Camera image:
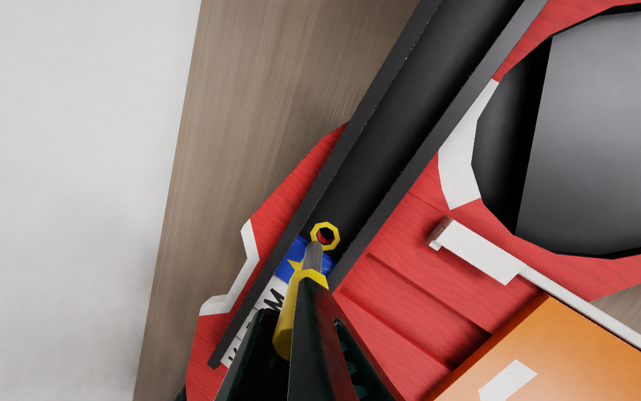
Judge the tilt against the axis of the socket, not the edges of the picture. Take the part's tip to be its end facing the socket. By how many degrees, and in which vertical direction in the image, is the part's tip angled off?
11° up

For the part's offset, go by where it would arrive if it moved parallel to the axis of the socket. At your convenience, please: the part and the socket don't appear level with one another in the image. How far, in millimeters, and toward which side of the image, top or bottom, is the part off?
Toward the bottom, 2.6 mm

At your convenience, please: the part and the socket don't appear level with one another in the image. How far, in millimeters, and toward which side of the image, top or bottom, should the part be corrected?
Toward the top, 2.6 mm

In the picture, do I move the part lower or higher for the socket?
Move it higher in the picture.

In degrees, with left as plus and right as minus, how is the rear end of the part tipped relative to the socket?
-9°

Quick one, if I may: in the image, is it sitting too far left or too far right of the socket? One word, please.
left

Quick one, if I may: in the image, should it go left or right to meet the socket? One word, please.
right

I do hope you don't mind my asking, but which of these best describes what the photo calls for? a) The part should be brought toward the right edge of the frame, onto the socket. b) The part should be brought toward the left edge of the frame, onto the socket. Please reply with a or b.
a
